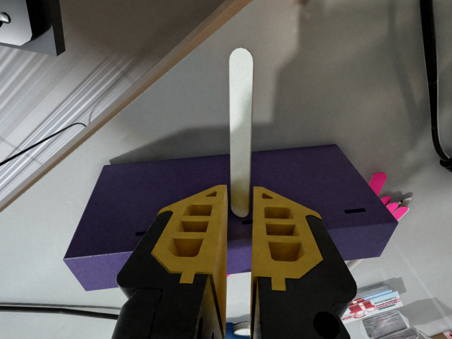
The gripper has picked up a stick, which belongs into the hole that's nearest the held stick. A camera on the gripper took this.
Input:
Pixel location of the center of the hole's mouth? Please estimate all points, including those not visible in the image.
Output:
(253, 221)

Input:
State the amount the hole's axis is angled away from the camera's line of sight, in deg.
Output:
40.5°

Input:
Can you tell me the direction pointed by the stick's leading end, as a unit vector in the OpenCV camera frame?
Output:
[0.02, 0.86, 0.51]

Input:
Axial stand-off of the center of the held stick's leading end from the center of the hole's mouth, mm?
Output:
3.9 mm

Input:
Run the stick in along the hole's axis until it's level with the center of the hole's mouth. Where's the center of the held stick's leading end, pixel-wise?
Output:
(239, 221)

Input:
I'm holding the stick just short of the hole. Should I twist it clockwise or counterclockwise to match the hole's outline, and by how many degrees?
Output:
Counterclockwise, 33.7 degrees.

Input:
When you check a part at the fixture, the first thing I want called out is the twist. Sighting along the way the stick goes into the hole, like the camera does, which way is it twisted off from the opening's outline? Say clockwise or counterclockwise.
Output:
clockwise

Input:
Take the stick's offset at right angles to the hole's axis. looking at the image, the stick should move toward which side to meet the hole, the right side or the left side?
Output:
the right side

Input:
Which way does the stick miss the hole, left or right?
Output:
left

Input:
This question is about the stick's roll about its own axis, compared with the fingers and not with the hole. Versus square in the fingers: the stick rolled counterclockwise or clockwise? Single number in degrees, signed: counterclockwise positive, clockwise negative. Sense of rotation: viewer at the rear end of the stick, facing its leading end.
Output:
-23.6

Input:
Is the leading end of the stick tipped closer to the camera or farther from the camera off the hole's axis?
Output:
closer

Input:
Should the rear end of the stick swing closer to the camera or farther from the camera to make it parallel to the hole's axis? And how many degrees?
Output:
closer, 7.9°

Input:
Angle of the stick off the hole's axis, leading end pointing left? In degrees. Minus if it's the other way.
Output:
0.7
